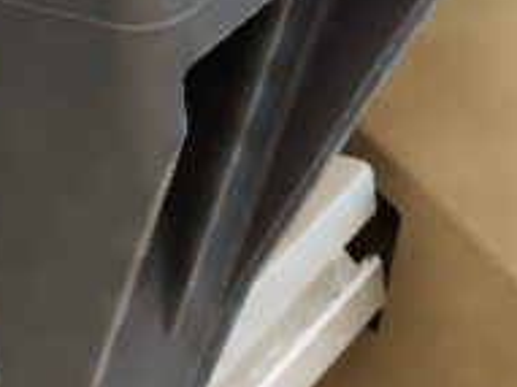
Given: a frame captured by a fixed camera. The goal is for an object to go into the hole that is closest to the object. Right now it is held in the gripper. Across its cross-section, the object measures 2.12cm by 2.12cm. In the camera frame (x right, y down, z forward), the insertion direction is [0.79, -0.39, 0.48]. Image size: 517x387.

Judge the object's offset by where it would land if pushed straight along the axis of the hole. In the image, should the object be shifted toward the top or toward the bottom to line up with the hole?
Toward the bottom

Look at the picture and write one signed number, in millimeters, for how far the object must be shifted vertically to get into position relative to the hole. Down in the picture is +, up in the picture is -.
+2 mm

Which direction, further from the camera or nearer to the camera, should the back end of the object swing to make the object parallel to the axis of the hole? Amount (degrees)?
15° further

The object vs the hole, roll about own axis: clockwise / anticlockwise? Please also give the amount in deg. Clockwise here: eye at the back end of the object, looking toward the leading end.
17° anticlockwise

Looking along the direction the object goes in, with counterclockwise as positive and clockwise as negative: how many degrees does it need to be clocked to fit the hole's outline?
-17°

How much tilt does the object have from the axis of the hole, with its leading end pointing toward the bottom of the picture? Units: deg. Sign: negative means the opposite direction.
-15

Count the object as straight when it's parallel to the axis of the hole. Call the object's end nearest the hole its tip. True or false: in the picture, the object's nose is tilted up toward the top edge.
True

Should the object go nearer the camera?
No

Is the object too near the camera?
Yes

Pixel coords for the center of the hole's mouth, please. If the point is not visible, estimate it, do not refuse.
[332, 219]

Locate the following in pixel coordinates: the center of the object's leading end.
[302, 216]

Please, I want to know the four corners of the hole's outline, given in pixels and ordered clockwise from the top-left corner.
[287, 100], [402, 214], [376, 337], [267, 224]

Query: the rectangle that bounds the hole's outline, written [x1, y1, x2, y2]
[267, 100, 402, 337]

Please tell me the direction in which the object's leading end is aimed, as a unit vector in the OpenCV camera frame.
[0.52, -0.54, 0.67]

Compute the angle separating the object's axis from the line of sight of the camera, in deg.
47

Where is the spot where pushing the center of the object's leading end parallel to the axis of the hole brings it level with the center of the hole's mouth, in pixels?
[341, 198]
